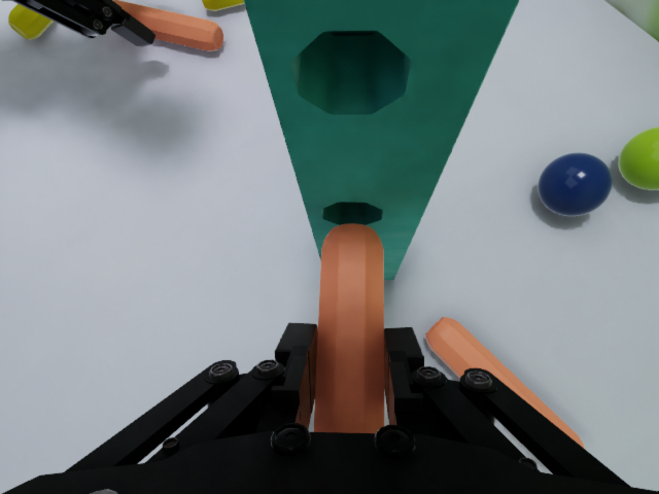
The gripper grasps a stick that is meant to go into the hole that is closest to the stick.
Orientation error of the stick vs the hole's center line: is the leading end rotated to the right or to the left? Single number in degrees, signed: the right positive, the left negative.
0
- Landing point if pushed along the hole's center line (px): (353, 211)
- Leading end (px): (352, 230)

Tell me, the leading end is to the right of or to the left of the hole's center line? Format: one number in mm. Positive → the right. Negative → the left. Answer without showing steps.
0.4
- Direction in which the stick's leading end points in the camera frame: [0.04, -0.95, 0.30]

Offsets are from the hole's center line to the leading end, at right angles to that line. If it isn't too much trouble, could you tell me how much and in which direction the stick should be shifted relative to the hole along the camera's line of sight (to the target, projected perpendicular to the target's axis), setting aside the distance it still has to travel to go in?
2.7 mm away from the camera

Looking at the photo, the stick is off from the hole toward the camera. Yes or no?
Yes
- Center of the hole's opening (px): (351, 214)

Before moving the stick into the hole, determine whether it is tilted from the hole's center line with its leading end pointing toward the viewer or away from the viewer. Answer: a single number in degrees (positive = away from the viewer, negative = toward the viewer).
0
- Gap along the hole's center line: 6.6 mm
